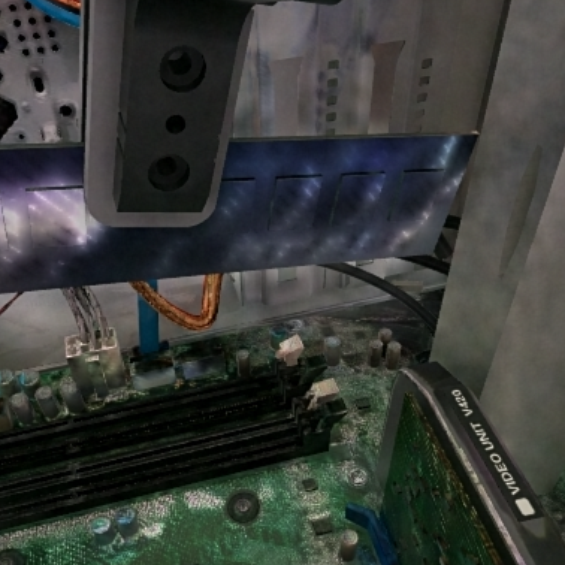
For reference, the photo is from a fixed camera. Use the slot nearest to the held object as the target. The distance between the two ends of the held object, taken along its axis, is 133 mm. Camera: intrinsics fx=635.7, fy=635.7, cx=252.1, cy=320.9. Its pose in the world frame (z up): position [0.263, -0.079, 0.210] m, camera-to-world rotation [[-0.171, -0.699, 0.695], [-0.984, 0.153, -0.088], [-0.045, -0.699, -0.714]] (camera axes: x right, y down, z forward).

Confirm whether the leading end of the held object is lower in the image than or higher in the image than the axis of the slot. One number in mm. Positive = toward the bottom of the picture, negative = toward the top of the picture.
-6.7
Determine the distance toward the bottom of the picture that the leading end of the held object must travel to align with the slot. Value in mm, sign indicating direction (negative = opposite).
6.7
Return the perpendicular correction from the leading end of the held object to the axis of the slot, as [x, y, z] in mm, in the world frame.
[-16.1, -1.1, 4.7]
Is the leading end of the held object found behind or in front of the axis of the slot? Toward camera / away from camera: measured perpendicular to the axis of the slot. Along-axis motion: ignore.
behind
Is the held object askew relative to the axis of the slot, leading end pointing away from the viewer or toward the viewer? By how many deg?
away, 9°
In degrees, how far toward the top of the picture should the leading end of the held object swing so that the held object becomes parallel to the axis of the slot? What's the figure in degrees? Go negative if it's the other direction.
6
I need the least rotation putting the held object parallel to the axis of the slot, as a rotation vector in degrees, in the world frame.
[-10, -1, -3]
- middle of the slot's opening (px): [518, 217]
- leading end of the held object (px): [452, 196]
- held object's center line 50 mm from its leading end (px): [231, 210]
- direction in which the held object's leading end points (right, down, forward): [0.95, -0.11, 0.29]
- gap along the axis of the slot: 5.0 mm
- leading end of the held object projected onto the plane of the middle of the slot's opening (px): [473, 192]
